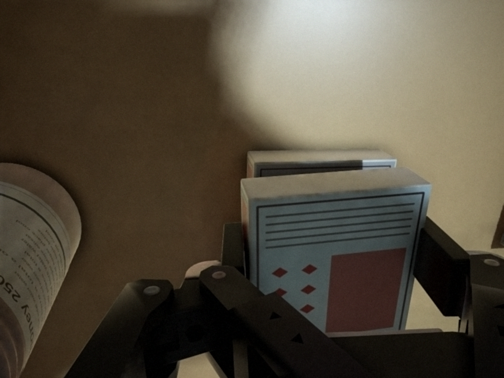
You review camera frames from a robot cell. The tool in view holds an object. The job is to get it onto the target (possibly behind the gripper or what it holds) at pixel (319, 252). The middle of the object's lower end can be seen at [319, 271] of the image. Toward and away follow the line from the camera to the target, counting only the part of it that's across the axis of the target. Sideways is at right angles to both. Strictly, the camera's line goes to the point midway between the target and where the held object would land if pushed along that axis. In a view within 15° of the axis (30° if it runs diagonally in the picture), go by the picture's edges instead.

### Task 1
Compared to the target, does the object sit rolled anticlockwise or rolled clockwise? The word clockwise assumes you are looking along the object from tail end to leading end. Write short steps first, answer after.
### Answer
Across its leading end, its midline runs from [242, 279] to [391, 263]
Matched to the target, that would run from [242, 276] to [391, 266]
So it's rolled about 3° anticlockwise
Final answer: anticlockwise

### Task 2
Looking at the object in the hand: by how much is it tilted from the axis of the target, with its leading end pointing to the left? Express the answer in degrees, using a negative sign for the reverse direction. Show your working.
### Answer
Leading end at [319, 271]
10 mm back along its center line: [327, 285]
If it were straight, that would be at [327, 285]
The difference has a component of 0.6 px to the left
At about 2.51 px/mm, that's 0.6 / 2.51 = 0.2 mm
Its tail end leans asin(0.2 / 10) = 1° that way, so its leading end points to the right
Final answer: -1

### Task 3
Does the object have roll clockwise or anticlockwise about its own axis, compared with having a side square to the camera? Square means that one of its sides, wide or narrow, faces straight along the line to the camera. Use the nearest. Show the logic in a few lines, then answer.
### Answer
Across its leading end, its midline runs from [242, 279] to [391, 263]
Square to the camera, that would run from [251, 307] to [388, 234]
So it's rolled about 27° clockwise
Final answer: clockwise

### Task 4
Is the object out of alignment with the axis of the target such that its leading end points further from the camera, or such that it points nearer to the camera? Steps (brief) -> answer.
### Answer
Leading end at [319, 271]
10 mm back along its center line: [327, 285]
If it were straight, that would be at [327, 285]
The difference has a component of 0.7 px further from the camera
At about 2.01 px/mm, that's 0.7 / 2.01 = 0.3 mm
Its tail end leans asin(0.3 / 10) = 2° that way, so its leading end points nearer to the camera
Final answer: nearer

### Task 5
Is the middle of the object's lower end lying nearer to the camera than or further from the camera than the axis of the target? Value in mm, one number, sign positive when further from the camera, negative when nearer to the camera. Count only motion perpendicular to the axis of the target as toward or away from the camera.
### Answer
-6.3

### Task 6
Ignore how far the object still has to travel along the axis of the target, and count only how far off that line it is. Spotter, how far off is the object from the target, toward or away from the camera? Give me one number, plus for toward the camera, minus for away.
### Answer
+6.3 mm

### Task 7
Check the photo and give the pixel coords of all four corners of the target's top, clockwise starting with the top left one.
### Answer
[253, 161], [398, 158], [371, 323], [247, 335]

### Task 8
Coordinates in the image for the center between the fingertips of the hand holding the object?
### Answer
[322, 236]

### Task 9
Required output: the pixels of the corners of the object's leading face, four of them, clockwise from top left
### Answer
[240, 178], [406, 165], [379, 342], [244, 361]

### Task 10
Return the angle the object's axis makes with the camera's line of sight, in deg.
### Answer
40

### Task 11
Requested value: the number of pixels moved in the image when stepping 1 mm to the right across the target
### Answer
2.1

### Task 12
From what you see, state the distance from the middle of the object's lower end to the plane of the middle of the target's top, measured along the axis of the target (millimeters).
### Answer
20.5

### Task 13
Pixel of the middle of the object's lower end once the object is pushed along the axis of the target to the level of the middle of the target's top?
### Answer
[305, 247]
